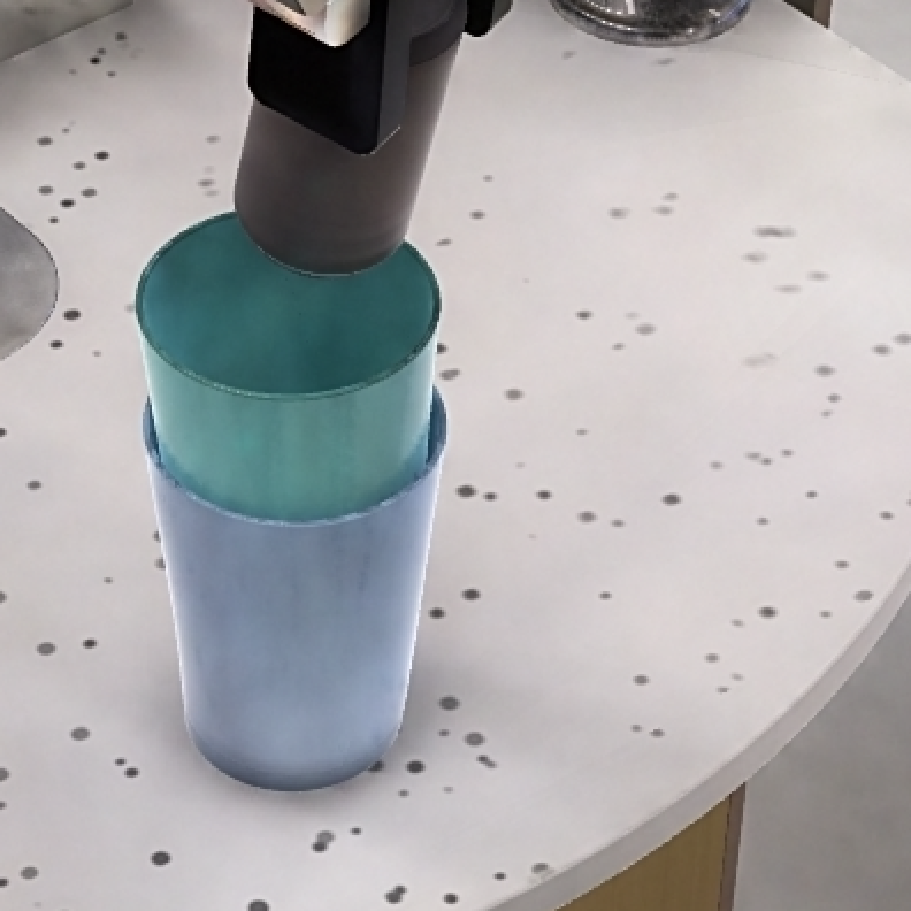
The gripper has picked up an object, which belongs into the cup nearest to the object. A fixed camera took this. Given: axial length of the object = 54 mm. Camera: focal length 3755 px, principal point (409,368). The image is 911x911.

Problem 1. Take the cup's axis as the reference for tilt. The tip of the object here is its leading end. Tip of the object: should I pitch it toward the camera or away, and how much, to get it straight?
Toward, 12°

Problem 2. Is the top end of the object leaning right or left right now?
Right

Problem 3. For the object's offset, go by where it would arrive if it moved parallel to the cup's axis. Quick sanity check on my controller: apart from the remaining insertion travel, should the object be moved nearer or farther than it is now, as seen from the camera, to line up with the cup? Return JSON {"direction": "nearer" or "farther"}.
{"direction": "nearer"}

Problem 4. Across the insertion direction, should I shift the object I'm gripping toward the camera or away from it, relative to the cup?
I should shift it toward the camera.

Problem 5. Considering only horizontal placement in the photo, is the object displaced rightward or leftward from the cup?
It's displaced rightward.
